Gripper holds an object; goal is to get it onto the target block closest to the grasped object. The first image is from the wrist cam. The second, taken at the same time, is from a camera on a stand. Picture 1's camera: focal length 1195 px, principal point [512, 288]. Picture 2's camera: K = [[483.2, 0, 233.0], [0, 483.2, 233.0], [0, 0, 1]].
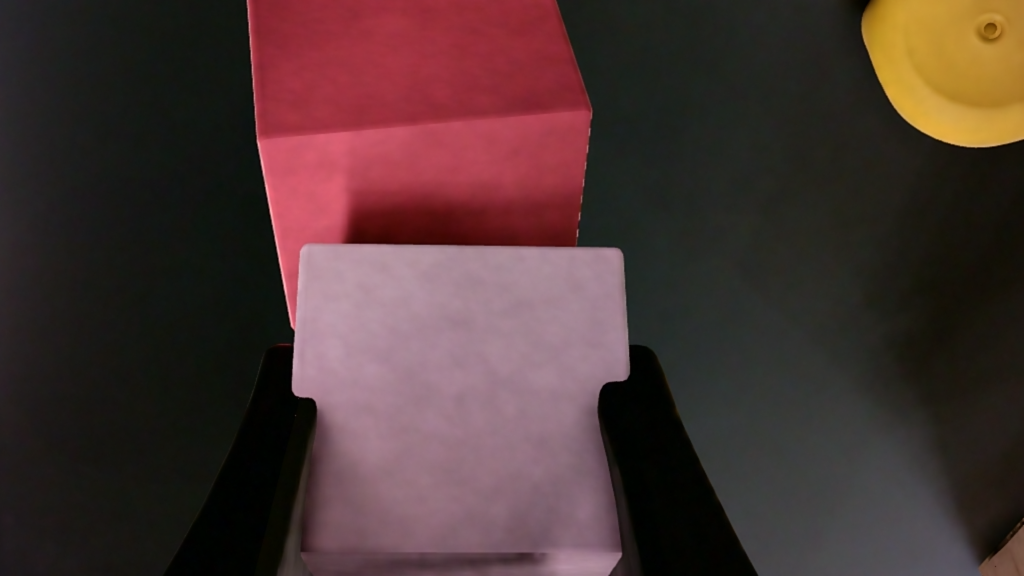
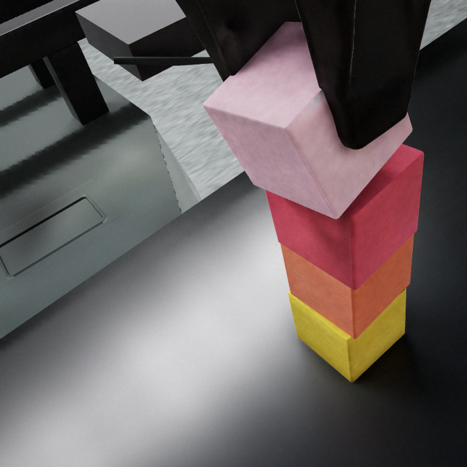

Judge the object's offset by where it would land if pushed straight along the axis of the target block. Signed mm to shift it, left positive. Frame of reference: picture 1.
1.6 mm
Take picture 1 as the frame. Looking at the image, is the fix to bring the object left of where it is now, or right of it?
The fix is to bring it left.
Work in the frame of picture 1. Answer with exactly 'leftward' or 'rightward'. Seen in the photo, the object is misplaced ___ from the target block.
rightward
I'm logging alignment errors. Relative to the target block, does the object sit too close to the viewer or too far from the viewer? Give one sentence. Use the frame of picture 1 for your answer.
It sits too far from the viewer.
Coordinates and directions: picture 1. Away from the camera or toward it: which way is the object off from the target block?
away
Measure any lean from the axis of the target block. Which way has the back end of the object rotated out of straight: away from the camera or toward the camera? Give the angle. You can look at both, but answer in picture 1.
Away from the camera, 13°
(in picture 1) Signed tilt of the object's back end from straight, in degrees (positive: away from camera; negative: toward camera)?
+13°
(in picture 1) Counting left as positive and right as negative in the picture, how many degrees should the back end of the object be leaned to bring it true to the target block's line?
-10°
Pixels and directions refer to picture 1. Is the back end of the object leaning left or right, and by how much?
Left, 10°
